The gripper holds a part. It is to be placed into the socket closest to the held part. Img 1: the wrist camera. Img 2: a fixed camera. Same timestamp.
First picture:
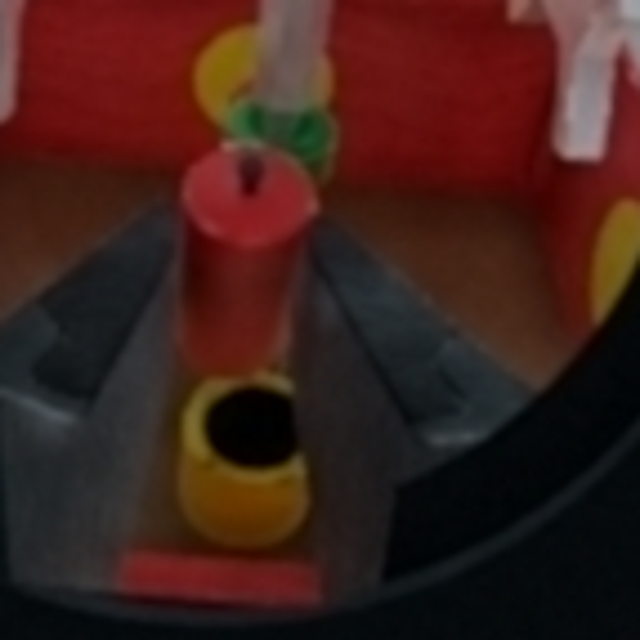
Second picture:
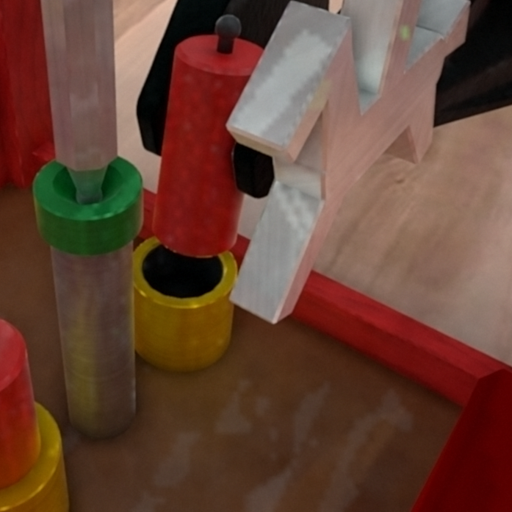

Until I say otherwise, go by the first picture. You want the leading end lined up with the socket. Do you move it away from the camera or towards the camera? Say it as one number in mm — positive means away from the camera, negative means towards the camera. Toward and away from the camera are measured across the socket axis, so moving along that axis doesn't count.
-4.0
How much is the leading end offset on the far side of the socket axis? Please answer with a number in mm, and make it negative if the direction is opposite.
4.0
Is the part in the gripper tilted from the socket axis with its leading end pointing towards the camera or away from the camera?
away
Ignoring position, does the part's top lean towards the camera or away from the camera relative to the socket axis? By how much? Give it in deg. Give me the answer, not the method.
10° towards
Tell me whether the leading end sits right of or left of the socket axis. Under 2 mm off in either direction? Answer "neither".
left
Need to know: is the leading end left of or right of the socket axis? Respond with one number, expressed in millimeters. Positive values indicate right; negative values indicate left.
-5.1
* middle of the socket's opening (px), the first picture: (254, 425)
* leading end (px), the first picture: (229, 337)
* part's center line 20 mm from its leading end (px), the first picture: (240, 252)
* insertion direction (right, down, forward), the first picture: [-0.05, 0.74, 0.67]
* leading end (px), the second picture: (193, 234)
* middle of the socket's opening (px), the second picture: (182, 266)
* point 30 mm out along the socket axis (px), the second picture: (188, 131)
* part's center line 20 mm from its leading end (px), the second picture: (211, 126)
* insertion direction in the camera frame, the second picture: [0.01, 0.75, 0.66]
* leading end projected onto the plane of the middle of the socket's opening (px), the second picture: (190, 292)
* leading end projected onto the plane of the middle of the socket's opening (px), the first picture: (222, 398)
